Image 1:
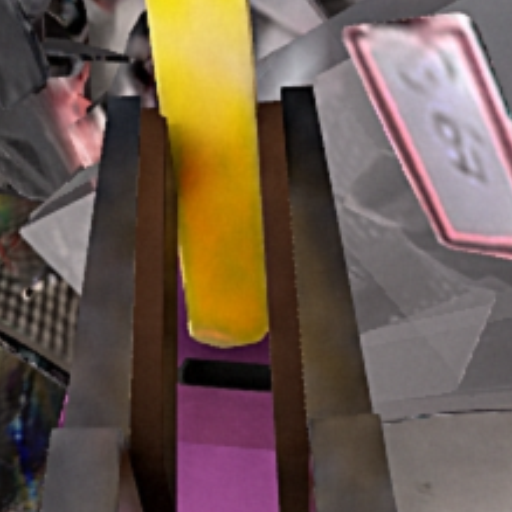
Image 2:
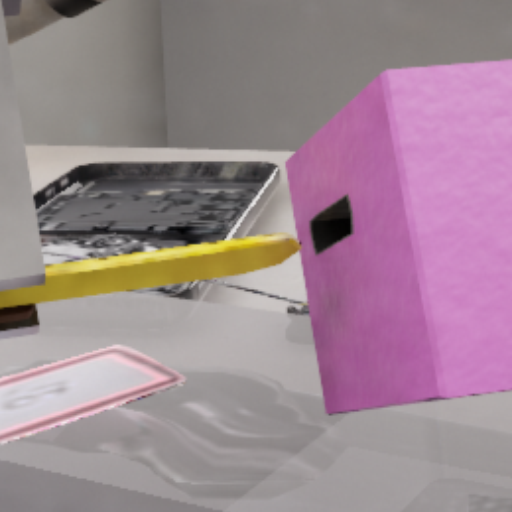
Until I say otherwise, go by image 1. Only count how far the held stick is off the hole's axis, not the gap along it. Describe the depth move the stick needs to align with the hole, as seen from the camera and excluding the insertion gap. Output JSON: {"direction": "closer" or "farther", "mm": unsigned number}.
{"direction": "closer", "mm": 2.3}

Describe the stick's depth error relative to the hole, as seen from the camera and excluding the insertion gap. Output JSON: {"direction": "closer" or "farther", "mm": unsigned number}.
{"direction": "farther", "mm": 2.3}

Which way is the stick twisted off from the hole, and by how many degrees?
Counterclockwise, 8.0°
